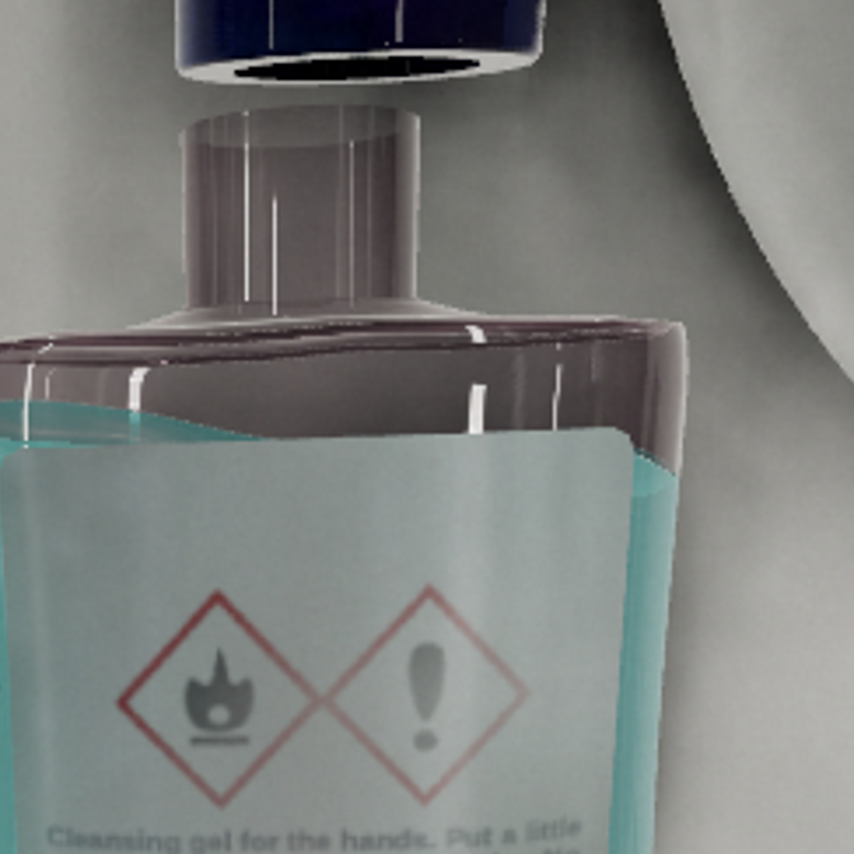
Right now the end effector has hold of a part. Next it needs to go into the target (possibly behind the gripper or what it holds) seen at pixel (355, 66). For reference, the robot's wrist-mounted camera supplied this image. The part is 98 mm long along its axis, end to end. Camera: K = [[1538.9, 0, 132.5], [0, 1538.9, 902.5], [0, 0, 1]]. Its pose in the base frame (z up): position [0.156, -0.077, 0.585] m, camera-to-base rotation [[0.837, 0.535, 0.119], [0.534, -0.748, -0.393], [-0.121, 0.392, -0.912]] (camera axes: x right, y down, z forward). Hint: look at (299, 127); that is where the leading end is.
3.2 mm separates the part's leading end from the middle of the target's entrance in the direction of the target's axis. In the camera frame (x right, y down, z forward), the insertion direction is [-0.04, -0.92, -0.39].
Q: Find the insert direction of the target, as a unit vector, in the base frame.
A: [-0.57, 0.82, 0.00]
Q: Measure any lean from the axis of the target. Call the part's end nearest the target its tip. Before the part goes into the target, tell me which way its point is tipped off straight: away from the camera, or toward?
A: Away
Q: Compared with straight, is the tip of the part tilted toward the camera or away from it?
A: The tip is tilted 5° away from the camera.
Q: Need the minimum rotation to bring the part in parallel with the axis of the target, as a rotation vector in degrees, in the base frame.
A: [4, 3, 0]
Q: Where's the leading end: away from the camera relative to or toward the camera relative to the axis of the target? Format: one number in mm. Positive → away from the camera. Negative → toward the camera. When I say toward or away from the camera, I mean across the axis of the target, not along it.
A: +0.9
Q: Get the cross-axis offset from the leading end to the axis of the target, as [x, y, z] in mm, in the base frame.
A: [2.8, 2.0, 0.9]
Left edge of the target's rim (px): (231, 73)
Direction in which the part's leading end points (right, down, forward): [-0.03, -0.95, -0.30]
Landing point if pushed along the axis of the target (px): (299, 71)
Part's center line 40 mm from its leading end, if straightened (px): (297, 735)
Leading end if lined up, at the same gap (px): (354, 124)
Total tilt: 5°
